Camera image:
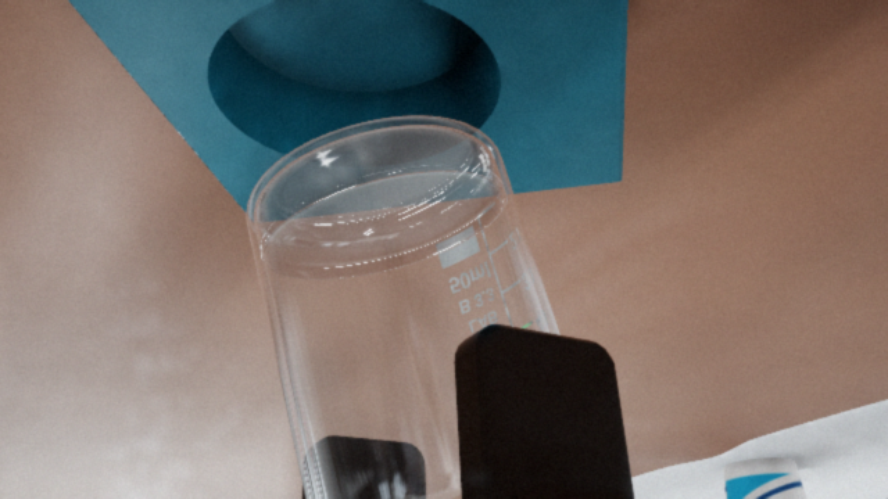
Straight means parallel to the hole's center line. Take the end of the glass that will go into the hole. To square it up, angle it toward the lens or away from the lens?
Away from the lens

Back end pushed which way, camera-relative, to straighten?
Toward the camera.

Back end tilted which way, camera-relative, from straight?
Away from the camera.

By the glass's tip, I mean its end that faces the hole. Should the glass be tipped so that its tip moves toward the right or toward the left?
Its tip should move toward the right.

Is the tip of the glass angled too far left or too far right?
Too far left

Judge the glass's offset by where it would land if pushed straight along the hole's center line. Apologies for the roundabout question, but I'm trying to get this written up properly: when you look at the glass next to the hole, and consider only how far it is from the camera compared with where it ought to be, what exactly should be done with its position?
Move it closer to the camera

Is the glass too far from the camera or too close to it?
Too far from the camera, by 15 mm.

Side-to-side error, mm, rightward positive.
2 mm

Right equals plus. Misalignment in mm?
2 mm
